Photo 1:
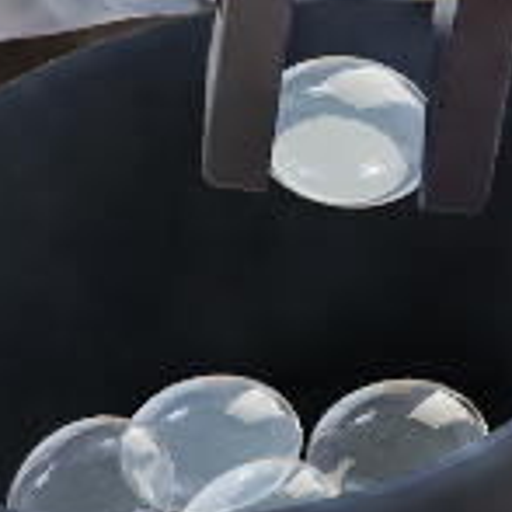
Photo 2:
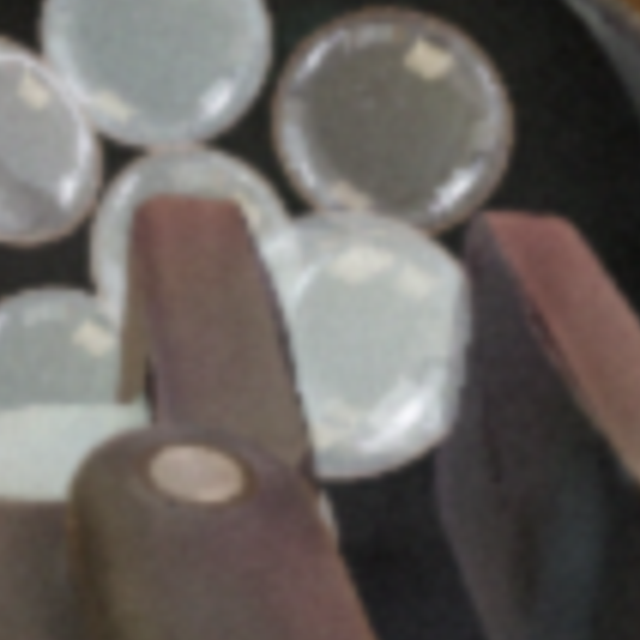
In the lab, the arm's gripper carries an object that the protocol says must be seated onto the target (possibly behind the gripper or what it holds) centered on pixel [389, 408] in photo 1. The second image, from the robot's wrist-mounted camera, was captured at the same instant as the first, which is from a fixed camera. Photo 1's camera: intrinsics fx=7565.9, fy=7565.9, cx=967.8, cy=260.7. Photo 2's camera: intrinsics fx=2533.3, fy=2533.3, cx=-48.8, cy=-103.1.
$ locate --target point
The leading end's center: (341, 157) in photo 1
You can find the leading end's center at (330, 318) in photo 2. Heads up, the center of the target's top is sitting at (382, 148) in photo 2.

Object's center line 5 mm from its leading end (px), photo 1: (347, 120)
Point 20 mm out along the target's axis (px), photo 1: (359, 255)
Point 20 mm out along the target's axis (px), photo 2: (351, 244)
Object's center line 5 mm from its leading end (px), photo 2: (341, 359)
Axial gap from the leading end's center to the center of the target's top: 32.6 mm
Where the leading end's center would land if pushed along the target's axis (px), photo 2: (384, 151)
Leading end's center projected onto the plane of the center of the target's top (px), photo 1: (391, 409)

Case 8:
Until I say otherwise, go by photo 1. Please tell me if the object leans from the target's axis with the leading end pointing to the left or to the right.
Left

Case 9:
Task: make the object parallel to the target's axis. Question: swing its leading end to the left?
No

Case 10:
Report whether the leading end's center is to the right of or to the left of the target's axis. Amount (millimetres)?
Right, 0.2 mm

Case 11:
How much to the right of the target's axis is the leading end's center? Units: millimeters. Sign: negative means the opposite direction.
0.2

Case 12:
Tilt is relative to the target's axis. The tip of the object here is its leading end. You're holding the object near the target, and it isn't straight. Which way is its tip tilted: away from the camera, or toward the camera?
away

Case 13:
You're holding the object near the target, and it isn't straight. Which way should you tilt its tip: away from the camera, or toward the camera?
toward

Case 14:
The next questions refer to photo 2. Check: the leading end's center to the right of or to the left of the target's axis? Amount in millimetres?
Right, 0.2 mm
